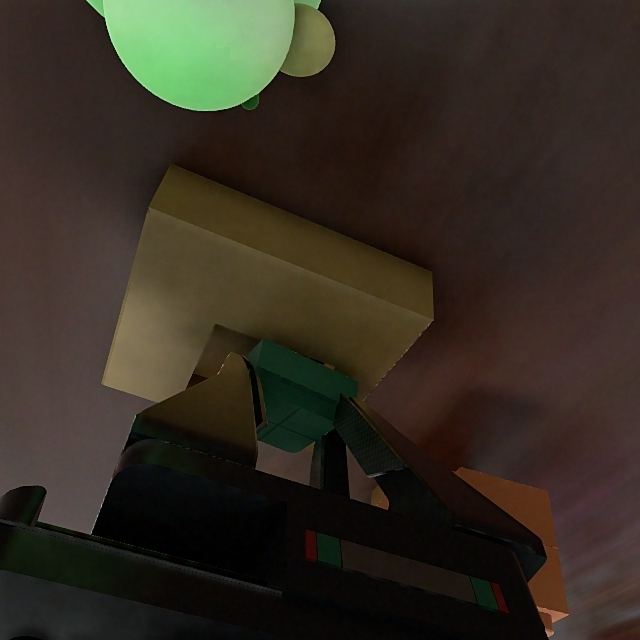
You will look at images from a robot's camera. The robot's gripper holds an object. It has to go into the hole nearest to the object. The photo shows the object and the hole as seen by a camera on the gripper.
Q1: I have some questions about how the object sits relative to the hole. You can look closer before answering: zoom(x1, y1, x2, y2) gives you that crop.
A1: zoom(160, 150, 510, 500)
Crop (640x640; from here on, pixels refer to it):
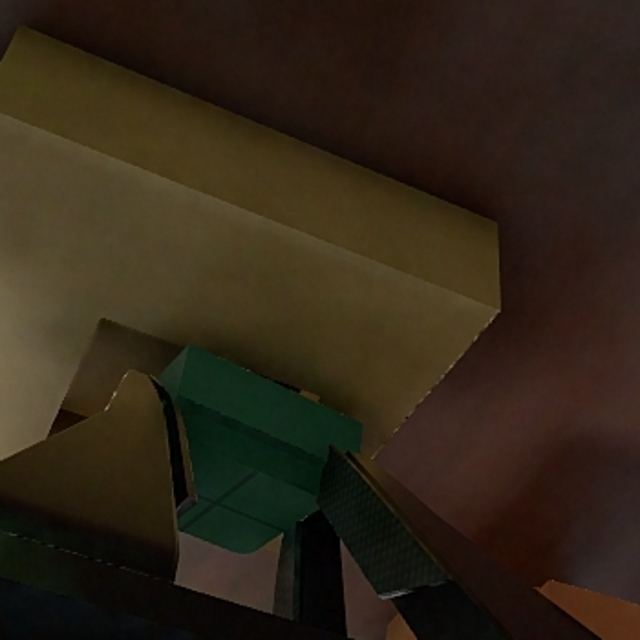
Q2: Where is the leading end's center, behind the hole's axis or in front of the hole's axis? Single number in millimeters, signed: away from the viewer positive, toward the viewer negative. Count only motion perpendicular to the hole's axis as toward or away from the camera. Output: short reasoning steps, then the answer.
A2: Leading end at (230, 427), hole at (175, 421)
Gap along the axis ≈ 2.0 mm
Pushed straight in, it lands at (232, 417)
Its miss has a component of 14.9 px toward the viewer
Scale that way ≈ 3.69 px/mm
Offset = 14.9 / 3.69 = 4.0 mm
So: -4.0
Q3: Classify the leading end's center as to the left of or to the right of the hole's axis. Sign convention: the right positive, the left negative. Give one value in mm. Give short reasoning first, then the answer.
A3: Leading end at (230, 427), hole at (175, 421)
Gap along the axis ≈ 2.0 mm
Pushed straight in, it lands at (232, 417)
Its miss has a component of 54.8 px to the right
Scale that way ≈ 6.07 px/mm
Offset = 54.8 / 6.07 = 9.0 mm
So: +9.0
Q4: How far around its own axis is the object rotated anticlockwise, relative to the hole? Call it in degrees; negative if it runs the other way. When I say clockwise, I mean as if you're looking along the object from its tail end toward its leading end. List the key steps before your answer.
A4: Across its leading end, its midline runs from (145, 389) to (311, 462)
Matched to the hole, that would run from (139, 396) to (318, 456)
So it's rolled about 9° clockwise
So: -9
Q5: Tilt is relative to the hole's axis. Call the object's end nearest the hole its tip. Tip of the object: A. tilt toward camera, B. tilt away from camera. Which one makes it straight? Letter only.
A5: B
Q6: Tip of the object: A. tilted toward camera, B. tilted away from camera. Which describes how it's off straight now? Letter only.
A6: A
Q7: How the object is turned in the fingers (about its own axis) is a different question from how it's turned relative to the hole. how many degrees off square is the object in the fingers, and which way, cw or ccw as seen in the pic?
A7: 8° cw
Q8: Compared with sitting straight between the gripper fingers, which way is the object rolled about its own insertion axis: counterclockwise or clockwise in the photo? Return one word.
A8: clockwise
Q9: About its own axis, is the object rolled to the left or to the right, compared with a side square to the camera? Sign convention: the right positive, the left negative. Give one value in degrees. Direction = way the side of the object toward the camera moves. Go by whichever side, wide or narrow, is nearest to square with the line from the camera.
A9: +23
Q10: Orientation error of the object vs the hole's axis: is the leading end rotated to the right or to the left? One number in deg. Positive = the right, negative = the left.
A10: 0
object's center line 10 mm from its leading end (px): (220, 480)
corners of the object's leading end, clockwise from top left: (190, 343), (364, 423), (264, 497), (105, 430)
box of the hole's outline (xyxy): [43, 317, 321, 508]
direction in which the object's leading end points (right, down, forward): [0.13, -0.77, 0.63]
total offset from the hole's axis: 9.9 mm
